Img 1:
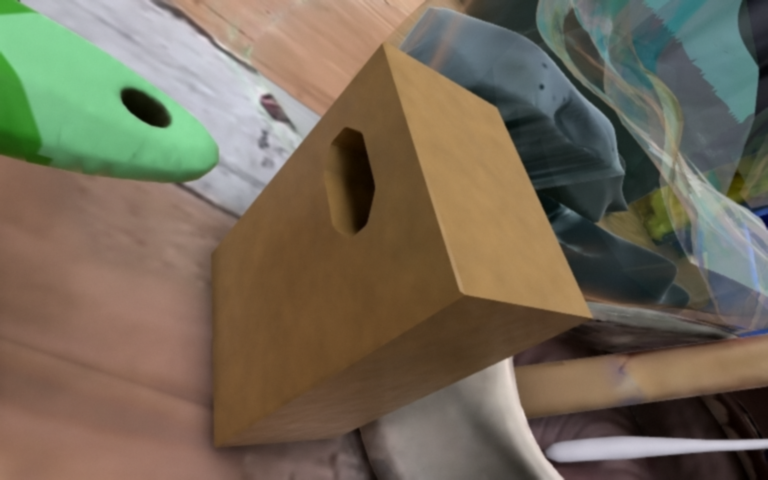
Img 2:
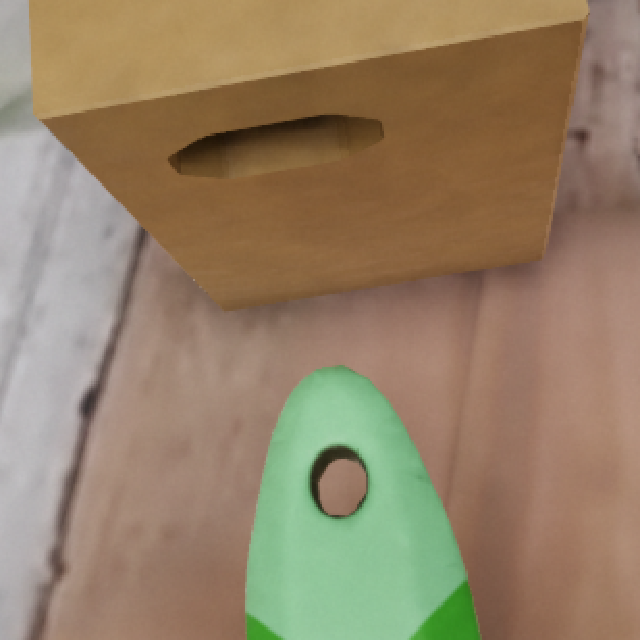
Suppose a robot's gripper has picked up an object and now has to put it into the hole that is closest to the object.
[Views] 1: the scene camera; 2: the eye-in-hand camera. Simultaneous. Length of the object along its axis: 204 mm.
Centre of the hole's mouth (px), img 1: (347, 180)
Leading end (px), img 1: (214, 159)
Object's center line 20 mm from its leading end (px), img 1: (106, 115)
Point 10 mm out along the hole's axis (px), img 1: (311, 168)
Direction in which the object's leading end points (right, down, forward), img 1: [0.66, 0.26, 0.71]
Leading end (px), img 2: (329, 370)
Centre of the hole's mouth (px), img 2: (277, 148)
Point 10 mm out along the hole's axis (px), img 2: (285, 216)
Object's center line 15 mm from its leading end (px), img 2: (343, 484)
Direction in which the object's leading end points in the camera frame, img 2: [-0.11, -0.87, 0.49]
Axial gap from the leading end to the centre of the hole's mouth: 30.7 mm
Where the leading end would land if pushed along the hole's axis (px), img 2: (300, 154)
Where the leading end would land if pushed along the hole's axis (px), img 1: (340, 197)

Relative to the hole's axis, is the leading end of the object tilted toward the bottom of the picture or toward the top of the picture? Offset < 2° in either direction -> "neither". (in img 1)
Down

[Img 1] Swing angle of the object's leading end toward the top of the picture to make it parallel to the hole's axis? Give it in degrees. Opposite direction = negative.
6

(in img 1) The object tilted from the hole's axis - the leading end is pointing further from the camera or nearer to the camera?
Further

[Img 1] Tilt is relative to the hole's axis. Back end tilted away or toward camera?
toward

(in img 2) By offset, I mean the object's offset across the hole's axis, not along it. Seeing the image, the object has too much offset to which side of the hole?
The right
